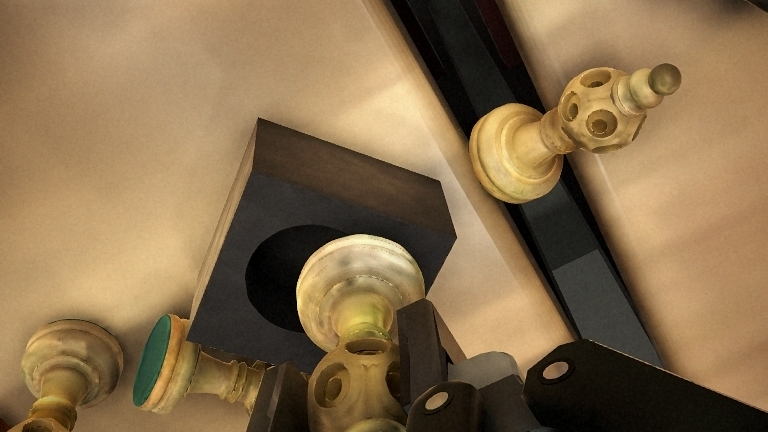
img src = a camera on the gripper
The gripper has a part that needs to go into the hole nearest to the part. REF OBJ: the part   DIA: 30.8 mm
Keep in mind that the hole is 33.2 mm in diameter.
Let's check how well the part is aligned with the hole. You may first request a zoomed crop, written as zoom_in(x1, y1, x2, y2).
zoom_in(60, 22, 470, 432)
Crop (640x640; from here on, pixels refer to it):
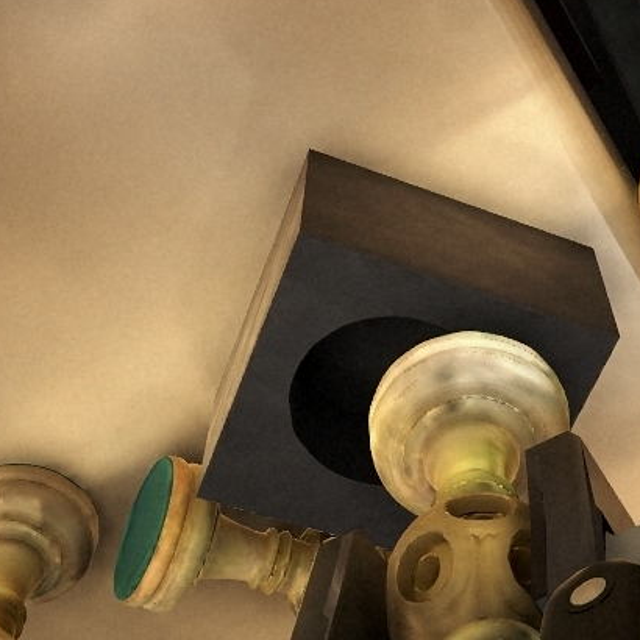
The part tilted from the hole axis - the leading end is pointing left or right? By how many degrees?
Right, 1 deg
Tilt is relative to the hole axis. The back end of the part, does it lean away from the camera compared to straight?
No
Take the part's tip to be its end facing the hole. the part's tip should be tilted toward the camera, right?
yes
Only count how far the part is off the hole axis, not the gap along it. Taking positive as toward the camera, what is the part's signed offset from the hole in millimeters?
+4.7 mm
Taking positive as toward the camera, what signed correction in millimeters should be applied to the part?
-4.7 mm
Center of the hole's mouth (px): (391, 404)
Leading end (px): (469, 417)
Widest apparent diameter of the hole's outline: 202 px
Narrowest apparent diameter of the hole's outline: 169 px
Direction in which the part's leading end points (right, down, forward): [-0.06, -0.42, 0.91]
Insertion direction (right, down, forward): [-0.08, -0.49, 0.87]
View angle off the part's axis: 30 deg
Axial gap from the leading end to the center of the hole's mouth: 12.2 mm
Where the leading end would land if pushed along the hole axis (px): (465, 375)
